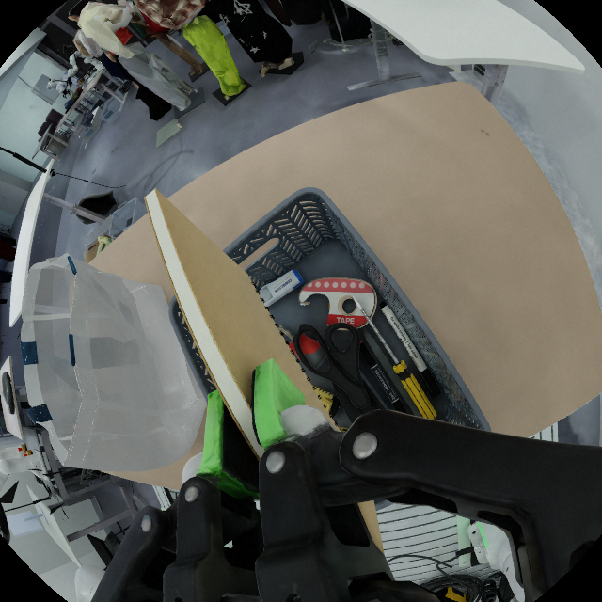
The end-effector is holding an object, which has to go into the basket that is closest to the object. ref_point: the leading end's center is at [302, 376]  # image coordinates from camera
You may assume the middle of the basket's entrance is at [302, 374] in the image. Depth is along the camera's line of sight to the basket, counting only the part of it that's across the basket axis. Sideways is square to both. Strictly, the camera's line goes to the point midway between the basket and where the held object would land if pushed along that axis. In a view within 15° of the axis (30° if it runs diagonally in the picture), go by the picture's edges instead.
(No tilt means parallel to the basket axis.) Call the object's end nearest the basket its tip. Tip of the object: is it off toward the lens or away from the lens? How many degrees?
Away from the lens, 10.8°

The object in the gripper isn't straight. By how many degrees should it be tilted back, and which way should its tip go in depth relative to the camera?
10.8°, tip toward the camera
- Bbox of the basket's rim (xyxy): [166, 183, 491, 532]
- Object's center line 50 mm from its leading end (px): [291, 382]
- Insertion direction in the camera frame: [0.32, 0.13, 0.94]
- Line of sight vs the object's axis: 9.3 degrees

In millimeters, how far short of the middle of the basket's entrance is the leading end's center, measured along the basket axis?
Unclear at this size: roughly 0 to 20 mm. A closer look would settle it.
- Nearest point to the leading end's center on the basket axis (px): [301, 374]
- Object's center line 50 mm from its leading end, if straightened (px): [278, 387]
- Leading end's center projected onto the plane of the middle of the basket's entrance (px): [303, 376]
